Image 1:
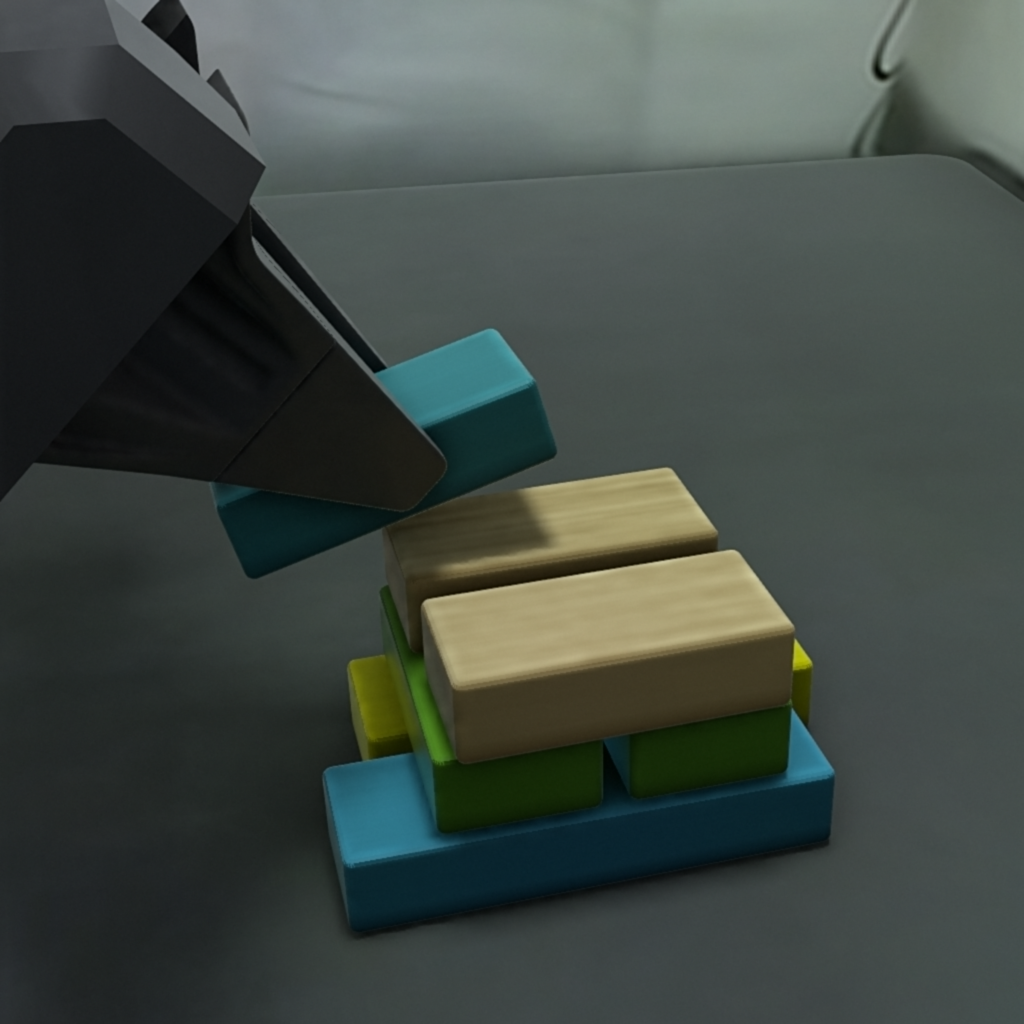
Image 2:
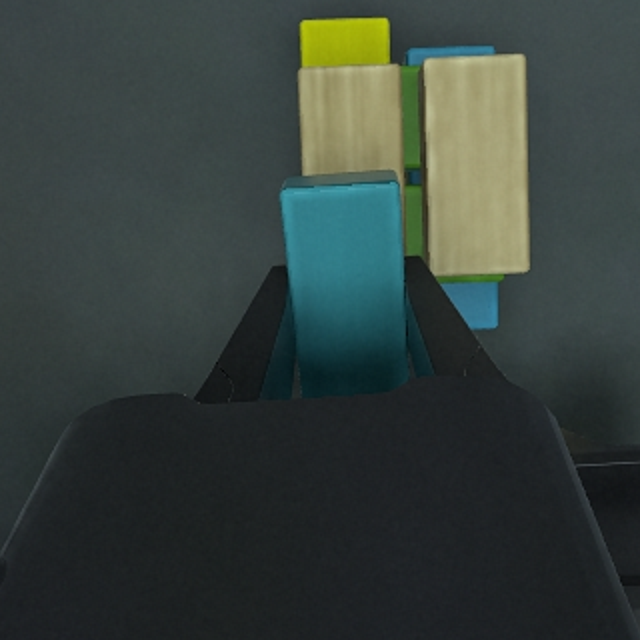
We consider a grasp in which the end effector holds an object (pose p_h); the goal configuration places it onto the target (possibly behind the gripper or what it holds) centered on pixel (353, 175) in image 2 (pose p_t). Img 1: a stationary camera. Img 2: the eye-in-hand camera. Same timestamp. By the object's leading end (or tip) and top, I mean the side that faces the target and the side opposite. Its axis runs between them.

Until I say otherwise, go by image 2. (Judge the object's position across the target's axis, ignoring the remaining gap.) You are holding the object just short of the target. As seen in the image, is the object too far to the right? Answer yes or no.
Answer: No

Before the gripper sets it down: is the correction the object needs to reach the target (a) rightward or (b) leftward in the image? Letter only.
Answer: a

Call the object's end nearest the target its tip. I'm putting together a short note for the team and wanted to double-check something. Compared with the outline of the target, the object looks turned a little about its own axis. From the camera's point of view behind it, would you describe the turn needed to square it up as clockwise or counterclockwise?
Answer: Clockwise

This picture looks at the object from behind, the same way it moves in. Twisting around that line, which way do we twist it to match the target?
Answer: Clockwise.

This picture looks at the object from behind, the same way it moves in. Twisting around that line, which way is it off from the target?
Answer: Counterclockwise.

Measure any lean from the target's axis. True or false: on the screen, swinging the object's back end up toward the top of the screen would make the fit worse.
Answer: False

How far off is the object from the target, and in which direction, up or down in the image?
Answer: 27.0 mm down
